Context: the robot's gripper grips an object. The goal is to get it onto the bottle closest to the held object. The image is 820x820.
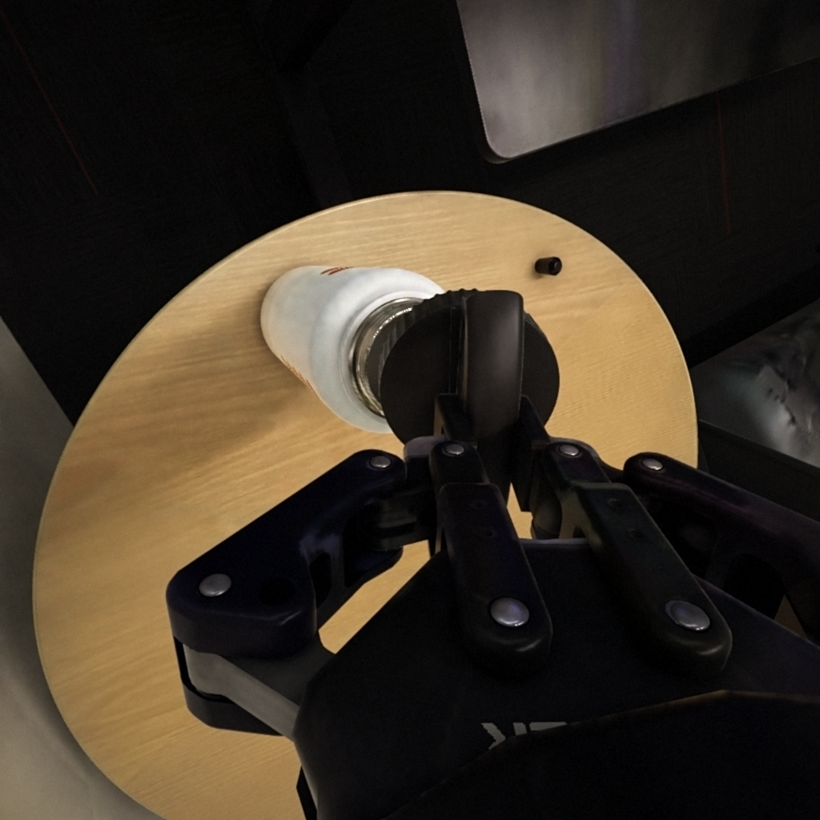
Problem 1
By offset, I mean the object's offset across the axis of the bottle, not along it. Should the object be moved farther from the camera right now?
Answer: Yes
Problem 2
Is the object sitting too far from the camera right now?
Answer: No
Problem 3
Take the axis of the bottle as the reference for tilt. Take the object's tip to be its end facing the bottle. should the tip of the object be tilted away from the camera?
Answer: no
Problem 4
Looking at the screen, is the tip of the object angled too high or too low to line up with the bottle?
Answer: Too high
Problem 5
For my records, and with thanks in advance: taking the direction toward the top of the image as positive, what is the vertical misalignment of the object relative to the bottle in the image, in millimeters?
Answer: +5 mm
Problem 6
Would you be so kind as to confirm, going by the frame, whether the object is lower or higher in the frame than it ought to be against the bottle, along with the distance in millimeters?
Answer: Higher, 5 mm
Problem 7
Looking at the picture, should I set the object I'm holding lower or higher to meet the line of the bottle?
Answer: lower
